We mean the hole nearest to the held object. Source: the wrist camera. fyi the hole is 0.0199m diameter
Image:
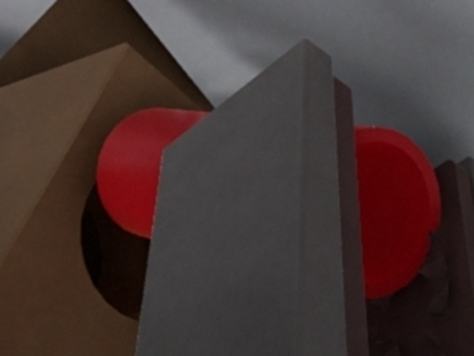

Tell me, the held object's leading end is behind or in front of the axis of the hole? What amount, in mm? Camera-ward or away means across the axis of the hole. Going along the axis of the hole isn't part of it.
in front, 2 mm
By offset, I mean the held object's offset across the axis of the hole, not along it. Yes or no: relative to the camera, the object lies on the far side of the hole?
No
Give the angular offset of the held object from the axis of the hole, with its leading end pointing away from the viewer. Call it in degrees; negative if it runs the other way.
9
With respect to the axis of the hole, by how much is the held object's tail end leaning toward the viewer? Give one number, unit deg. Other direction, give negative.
9
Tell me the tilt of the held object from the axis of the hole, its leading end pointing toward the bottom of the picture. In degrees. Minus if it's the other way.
-11
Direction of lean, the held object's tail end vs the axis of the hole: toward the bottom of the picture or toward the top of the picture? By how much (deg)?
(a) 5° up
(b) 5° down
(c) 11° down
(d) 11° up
c
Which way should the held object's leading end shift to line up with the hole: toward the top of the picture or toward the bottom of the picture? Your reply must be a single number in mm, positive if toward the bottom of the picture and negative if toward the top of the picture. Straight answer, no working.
8
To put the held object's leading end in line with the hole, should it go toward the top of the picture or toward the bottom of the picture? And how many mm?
down, 8 mm
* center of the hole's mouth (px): (150, 237)
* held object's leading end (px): (150, 171)
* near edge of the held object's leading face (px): (93, 179)
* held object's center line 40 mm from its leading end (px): (348, 207)
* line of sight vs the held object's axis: 28°
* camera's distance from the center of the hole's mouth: 17.1 cm
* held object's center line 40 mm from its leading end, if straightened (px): (386, 117)
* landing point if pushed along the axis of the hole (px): (128, 176)
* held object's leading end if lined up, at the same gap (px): (173, 233)
